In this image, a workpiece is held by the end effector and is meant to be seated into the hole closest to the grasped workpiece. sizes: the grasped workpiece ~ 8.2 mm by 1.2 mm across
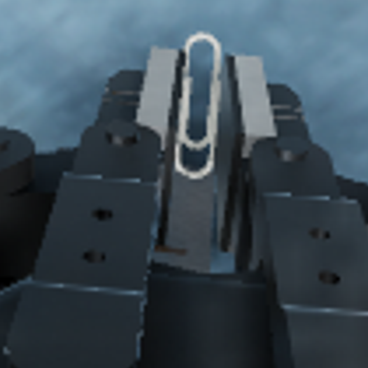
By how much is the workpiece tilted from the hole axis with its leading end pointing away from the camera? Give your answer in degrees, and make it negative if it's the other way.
-19

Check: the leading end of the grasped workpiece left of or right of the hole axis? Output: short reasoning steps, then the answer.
Leading end at (192, 177), hole at (165, 249)
Gap along the axis ≈ 18.2 mm
Pushed straight in, it lands at (179, 251)
Its miss has a component of 13.4 px right
Scale that way ≈ 4.82 px/mm
Offset = 13.4 / 4.82 = 2.8 mm
Answer: right

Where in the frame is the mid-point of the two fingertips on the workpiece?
(199, 113)

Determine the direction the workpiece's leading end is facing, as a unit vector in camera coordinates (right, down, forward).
[-0.09, 0.98, 0.19]

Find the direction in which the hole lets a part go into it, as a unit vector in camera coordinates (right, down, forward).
[-0.14, 0.86, 0.50]

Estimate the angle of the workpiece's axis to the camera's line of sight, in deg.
77 deg

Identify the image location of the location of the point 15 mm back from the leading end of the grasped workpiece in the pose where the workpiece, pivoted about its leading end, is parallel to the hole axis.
(203, 111)
